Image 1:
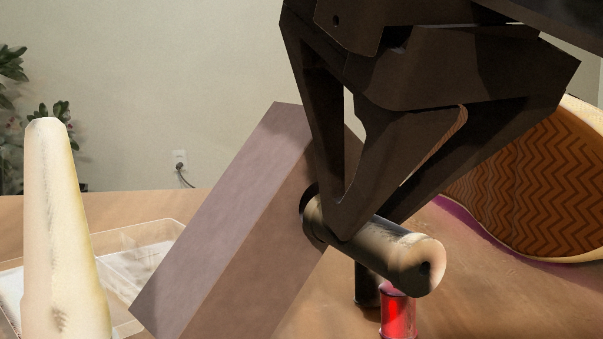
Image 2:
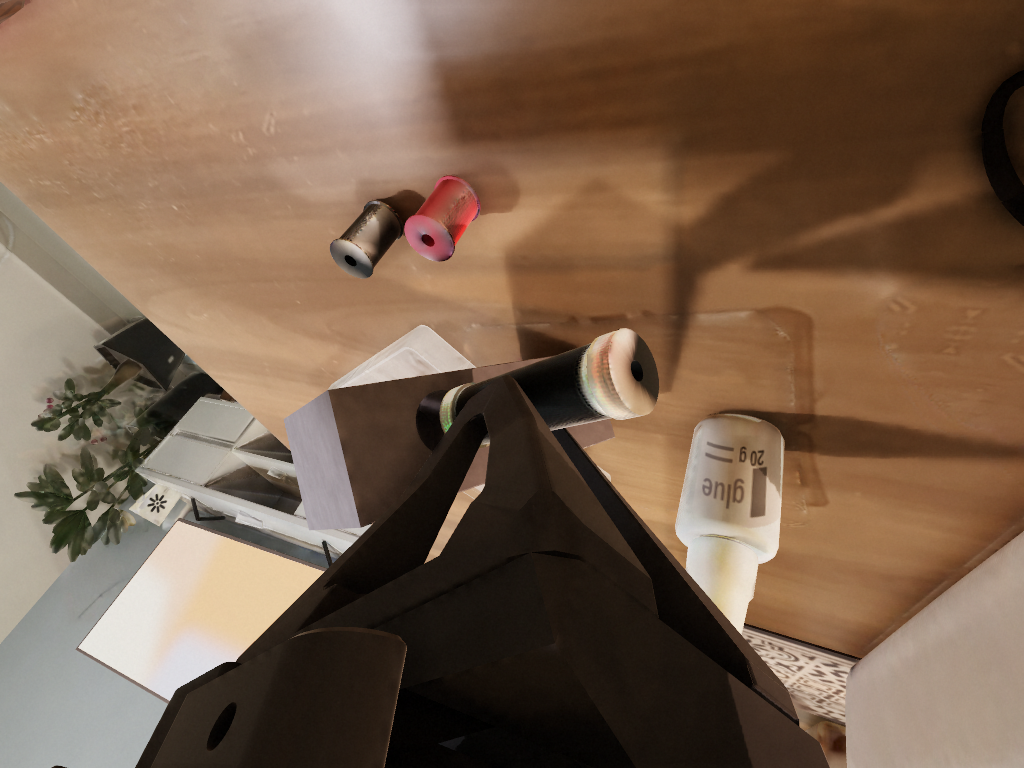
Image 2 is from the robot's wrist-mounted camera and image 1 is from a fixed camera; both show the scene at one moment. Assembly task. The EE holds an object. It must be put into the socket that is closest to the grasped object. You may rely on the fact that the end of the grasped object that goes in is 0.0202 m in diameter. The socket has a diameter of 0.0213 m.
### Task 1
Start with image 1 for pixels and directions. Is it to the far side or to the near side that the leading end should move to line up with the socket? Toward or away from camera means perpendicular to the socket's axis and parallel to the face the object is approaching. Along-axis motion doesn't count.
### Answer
far side

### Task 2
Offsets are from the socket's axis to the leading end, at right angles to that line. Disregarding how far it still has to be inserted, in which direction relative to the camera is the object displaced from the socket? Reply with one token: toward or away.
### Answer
toward

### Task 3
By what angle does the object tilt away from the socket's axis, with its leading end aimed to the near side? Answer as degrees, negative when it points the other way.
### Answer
-3

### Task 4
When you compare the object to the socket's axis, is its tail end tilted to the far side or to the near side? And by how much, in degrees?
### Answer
near side, 3 degrees

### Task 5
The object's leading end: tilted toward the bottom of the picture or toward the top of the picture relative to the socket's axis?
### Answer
up

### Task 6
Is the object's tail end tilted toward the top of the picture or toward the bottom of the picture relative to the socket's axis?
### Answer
down

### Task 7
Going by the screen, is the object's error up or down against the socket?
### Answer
The error is down on the screen.

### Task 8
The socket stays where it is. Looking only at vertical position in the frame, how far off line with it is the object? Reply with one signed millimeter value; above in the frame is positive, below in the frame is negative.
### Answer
-3.1 mm
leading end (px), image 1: [323, 214]
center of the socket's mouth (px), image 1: [319, 205]
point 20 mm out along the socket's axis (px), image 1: [350, 216]
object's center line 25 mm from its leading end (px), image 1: [358, 233]
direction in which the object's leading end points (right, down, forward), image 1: [-0.50, -0.22, 0.83]
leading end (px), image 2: [464, 418]
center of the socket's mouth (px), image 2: [446, 422]
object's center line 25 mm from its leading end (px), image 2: [521, 402]
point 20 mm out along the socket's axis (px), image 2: [482, 410]
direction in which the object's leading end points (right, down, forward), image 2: [-0.70, 0.22, 0.68]
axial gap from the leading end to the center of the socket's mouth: 5.6 mm
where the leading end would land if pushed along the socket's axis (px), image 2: [455, 421]
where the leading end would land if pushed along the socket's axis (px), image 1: [314, 211]

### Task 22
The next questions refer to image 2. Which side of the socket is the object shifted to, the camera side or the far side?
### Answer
The far side, 3.3 mm.

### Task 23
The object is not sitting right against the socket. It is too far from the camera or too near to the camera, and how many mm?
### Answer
Too far from the camera, by 3.3 mm.

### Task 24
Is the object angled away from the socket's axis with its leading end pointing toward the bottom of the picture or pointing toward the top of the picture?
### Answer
up

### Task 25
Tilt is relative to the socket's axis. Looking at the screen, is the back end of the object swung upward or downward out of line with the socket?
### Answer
downward
